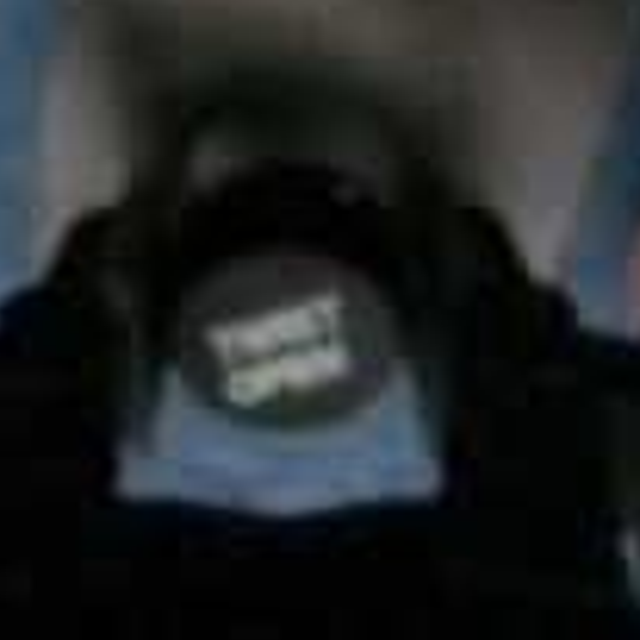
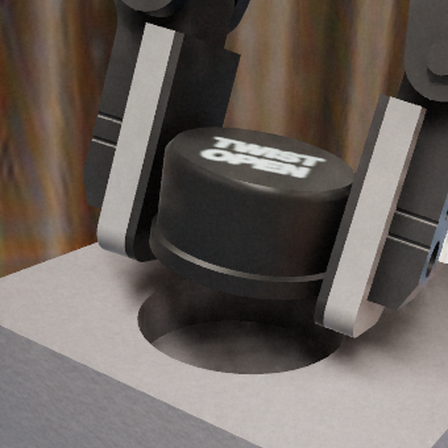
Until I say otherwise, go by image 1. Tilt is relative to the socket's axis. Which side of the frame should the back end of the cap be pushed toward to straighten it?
Left

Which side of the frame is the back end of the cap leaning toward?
Right

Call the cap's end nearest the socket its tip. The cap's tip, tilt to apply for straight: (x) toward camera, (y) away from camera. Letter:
x

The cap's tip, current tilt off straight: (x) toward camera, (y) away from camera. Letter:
y
